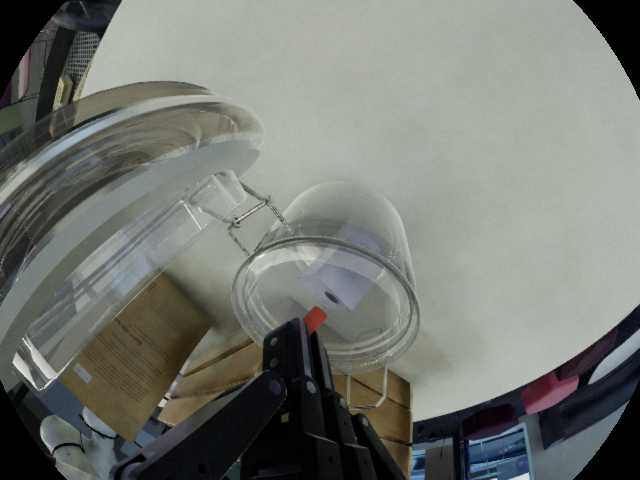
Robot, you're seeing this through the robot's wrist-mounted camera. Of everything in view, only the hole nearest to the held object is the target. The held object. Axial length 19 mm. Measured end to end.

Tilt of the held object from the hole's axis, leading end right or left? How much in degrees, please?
Right, 0.3 degrees
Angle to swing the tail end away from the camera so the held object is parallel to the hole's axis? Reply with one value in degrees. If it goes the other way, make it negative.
-0.3
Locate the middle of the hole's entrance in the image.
x=331, y=297
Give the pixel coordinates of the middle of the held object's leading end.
x=321, y=311
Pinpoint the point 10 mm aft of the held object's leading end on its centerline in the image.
x=309, y=324
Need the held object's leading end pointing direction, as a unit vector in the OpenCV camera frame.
[0.64, -0.65, 0.42]
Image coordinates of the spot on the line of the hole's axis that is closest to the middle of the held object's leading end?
x=320, y=311
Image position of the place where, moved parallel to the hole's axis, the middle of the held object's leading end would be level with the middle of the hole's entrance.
x=333, y=297
